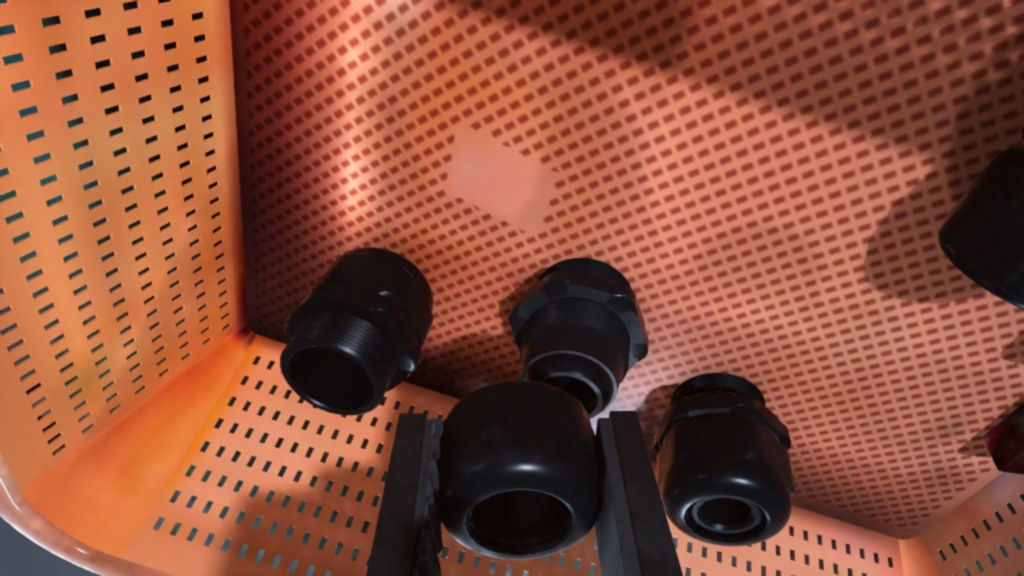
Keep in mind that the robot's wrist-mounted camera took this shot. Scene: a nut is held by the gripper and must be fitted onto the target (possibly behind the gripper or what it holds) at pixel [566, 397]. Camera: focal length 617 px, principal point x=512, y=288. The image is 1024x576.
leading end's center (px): x=517, y=432
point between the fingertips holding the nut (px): x=517, y=453
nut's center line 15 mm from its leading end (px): x=519, y=480
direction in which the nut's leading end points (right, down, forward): [-0.02, -0.58, 0.81]
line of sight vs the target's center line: 48°
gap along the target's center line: 1.58 cm
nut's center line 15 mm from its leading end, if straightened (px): x=505, y=481
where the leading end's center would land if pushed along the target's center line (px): x=528, y=387
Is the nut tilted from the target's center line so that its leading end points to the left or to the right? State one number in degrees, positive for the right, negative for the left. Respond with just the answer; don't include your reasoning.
-12
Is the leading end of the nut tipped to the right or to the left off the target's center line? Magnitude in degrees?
12° left
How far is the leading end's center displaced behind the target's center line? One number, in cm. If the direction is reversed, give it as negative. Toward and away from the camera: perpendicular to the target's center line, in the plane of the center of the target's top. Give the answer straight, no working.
-0.06
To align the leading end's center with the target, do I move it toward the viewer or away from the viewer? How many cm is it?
0.06 cm away
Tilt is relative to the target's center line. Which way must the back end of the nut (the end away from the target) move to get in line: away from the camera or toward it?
Away from the camera
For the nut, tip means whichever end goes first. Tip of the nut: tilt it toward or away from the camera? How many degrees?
Toward, 4°
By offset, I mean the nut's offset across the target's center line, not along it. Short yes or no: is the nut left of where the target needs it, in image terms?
Yes
